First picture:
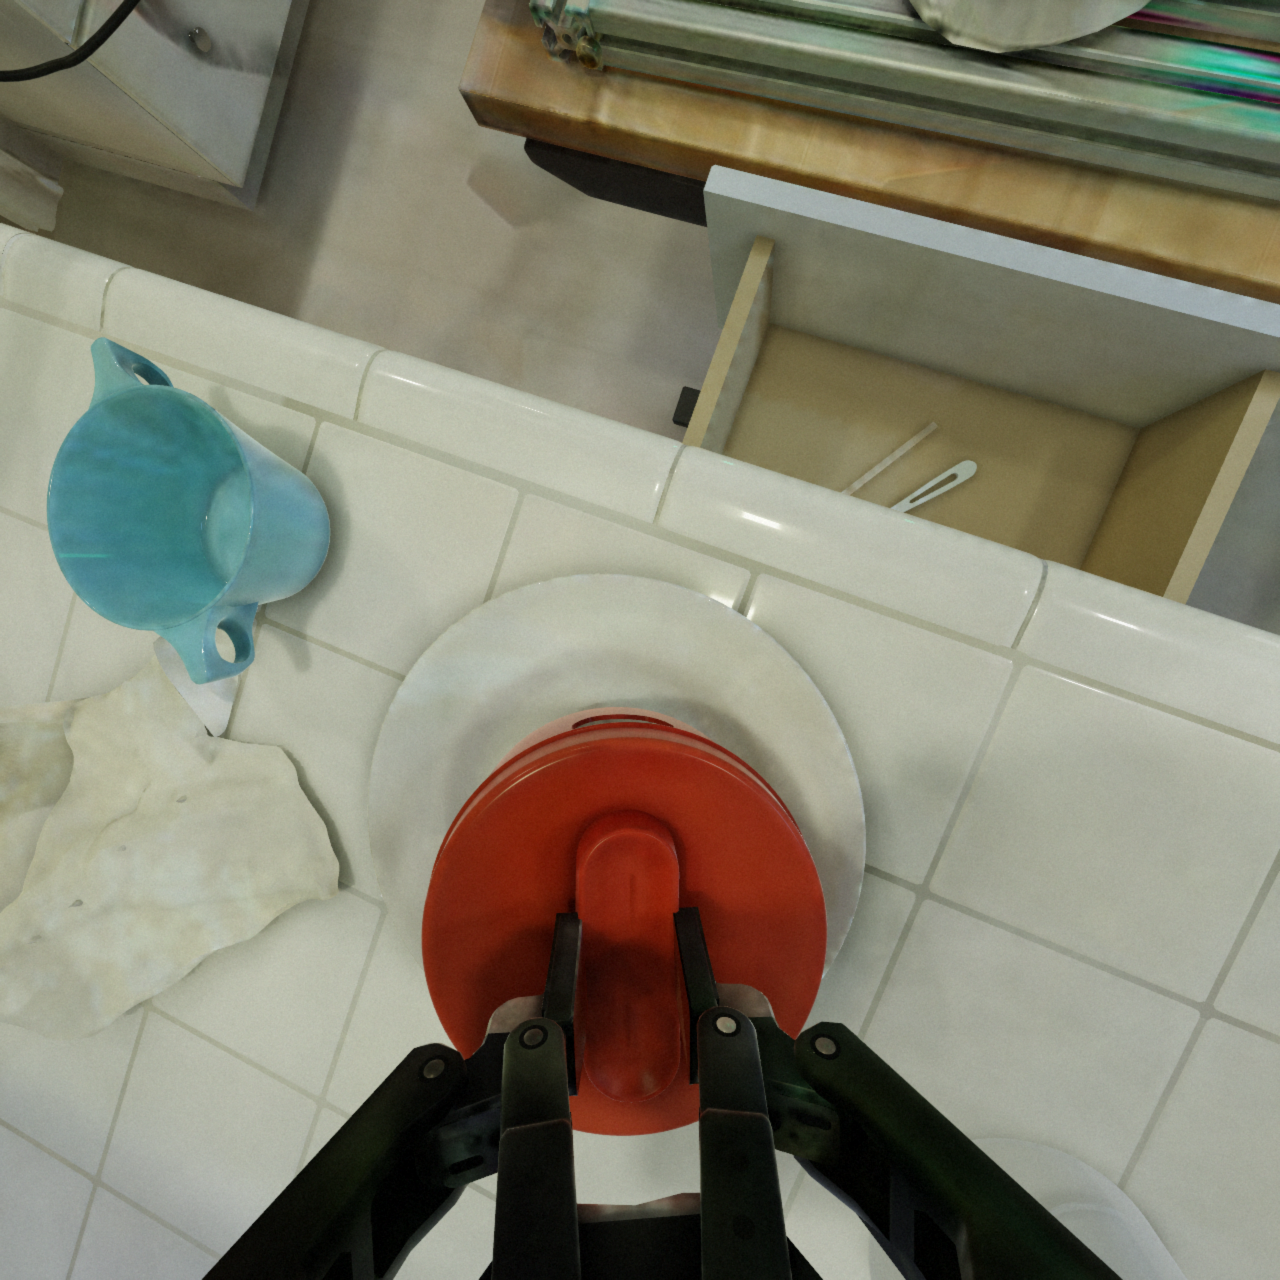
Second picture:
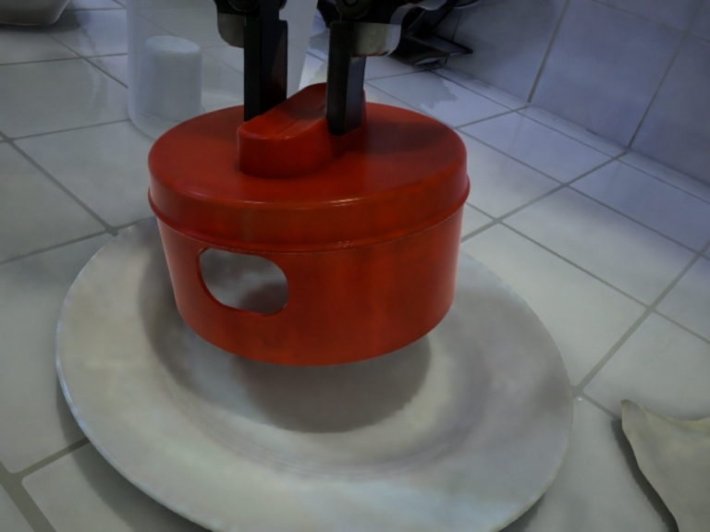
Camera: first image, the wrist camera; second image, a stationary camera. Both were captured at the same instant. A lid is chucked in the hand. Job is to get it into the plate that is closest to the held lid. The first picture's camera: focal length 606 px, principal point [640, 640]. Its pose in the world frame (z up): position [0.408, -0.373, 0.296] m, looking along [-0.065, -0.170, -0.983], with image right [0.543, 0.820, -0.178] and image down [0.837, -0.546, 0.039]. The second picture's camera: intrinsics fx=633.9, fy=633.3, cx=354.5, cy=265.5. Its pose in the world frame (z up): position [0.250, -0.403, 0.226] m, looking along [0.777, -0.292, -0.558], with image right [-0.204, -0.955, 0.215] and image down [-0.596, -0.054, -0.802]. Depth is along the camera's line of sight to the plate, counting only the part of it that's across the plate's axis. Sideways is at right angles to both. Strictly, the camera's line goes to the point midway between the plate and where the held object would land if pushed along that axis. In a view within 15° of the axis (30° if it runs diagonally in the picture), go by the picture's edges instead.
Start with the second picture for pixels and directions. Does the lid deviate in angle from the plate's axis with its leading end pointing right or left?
Right

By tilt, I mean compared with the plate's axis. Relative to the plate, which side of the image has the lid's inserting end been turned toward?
Right

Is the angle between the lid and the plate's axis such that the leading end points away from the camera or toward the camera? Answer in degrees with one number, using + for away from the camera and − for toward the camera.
-4

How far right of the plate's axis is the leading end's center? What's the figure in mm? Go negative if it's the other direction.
-8

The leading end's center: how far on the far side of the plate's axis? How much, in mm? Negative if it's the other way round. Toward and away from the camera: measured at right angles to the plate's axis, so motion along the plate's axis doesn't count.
9

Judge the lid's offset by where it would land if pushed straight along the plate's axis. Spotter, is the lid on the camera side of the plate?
No

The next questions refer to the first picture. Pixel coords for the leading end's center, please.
[618, 858]

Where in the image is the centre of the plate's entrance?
[603, 827]

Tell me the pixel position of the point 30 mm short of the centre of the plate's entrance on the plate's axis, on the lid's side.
[584, 855]

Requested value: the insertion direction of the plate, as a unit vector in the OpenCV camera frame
[0.18, -0.04, 0.98]

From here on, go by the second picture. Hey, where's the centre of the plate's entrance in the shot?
[325, 321]

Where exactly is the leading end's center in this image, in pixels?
[317, 278]

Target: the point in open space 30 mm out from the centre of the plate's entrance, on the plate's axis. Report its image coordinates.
[339, 265]

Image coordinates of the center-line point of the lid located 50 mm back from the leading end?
[312, 167]

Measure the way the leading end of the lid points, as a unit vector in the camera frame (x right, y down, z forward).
[0.01, 0.87, 0.49]

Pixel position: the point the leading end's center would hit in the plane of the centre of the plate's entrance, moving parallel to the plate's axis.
[311, 304]

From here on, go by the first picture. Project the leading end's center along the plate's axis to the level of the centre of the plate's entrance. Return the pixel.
[626, 845]

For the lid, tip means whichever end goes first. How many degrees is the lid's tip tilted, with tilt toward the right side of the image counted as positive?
-12°

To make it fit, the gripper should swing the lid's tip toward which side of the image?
Right
